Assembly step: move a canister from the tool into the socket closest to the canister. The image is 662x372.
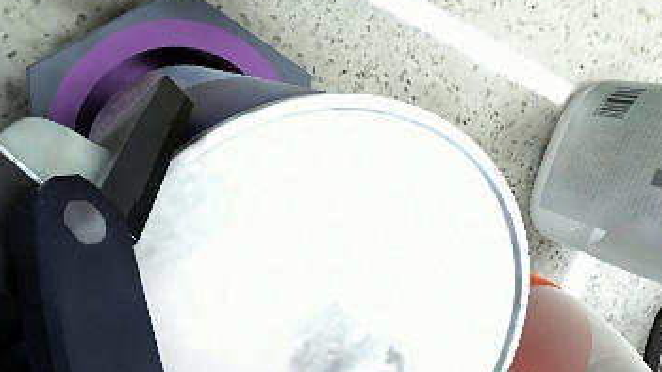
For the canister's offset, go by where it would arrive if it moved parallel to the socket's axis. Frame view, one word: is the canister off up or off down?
down
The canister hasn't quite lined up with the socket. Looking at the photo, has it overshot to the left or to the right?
It has overshot to the right.
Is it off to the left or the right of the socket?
right
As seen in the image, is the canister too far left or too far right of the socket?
Too far right
